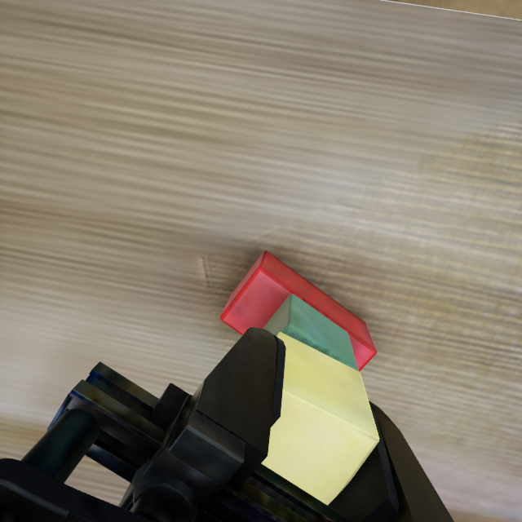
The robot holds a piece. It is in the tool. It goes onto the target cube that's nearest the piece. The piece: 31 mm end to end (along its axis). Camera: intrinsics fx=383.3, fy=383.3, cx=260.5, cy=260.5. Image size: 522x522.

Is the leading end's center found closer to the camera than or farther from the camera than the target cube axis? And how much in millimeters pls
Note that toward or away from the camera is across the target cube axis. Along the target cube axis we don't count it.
Closer, 1 mm
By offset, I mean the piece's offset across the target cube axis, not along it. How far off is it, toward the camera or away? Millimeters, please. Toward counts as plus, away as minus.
+1 mm
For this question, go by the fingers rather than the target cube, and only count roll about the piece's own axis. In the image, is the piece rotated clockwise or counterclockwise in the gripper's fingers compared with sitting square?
counterclockwise
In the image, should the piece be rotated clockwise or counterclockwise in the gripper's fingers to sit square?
clockwise
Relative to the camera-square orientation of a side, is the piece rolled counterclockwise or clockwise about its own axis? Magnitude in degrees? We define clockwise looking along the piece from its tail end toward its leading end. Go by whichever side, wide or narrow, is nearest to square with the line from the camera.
Clockwise, 28°
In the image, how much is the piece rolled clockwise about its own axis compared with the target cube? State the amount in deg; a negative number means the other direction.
-9
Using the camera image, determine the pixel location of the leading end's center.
[298, 386]
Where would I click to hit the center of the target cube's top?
[298, 379]
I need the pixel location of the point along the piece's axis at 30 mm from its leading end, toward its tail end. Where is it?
[298, 455]
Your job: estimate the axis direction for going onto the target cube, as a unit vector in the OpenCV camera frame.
[0.10, -0.26, 0.96]
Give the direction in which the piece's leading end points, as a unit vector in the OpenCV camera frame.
[0.09, -0.25, 0.96]
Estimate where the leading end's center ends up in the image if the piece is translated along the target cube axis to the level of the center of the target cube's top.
[298, 377]
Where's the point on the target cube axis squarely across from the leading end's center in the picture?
[298, 388]
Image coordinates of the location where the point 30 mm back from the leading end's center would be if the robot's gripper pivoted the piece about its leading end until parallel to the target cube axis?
[298, 456]
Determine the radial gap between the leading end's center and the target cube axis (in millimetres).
1 mm
